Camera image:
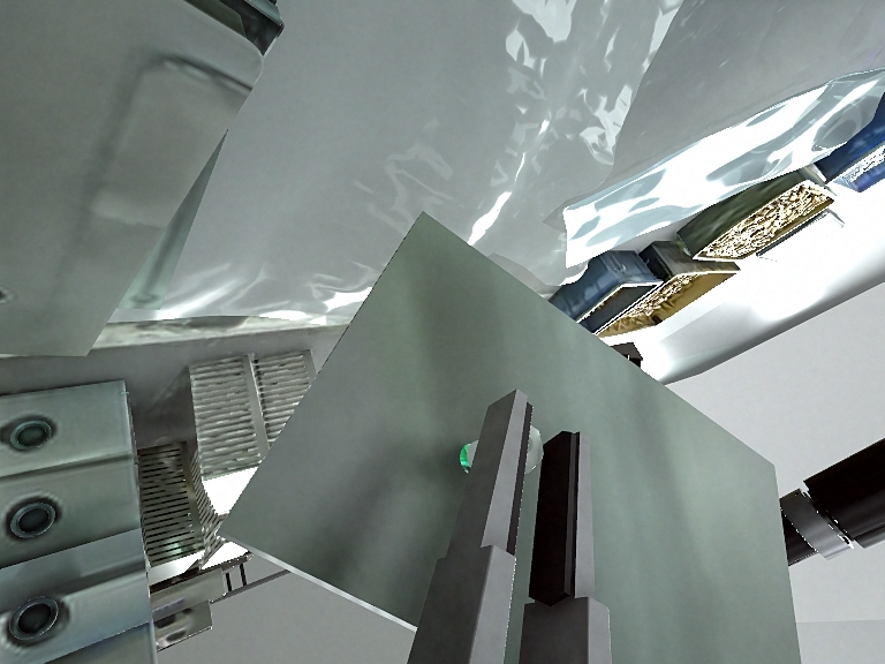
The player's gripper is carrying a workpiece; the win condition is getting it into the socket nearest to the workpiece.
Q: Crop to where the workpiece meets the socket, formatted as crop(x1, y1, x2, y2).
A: crop(410, 400, 530, 520)
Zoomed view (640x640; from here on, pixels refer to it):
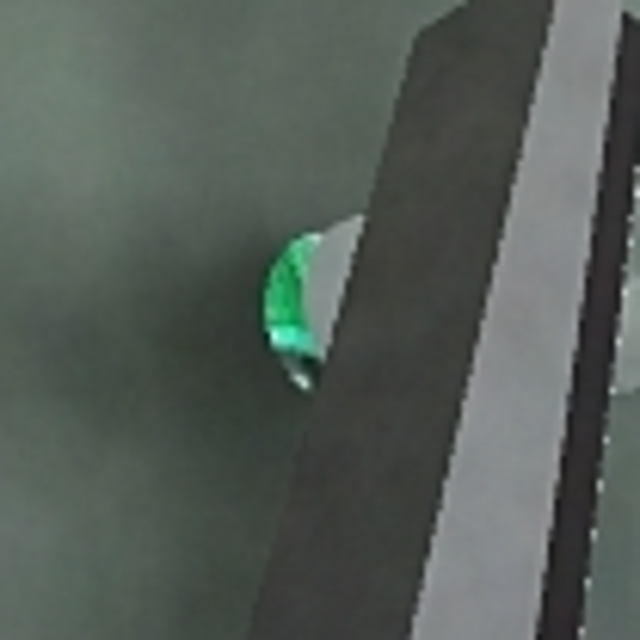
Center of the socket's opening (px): (339, 317)

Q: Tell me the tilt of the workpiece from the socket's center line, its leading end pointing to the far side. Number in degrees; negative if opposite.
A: -2
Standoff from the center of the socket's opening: 0.0034 m
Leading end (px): (366, 305)
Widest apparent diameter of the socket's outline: 179 px
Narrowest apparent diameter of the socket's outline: 140 px
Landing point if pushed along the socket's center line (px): (338, 316)
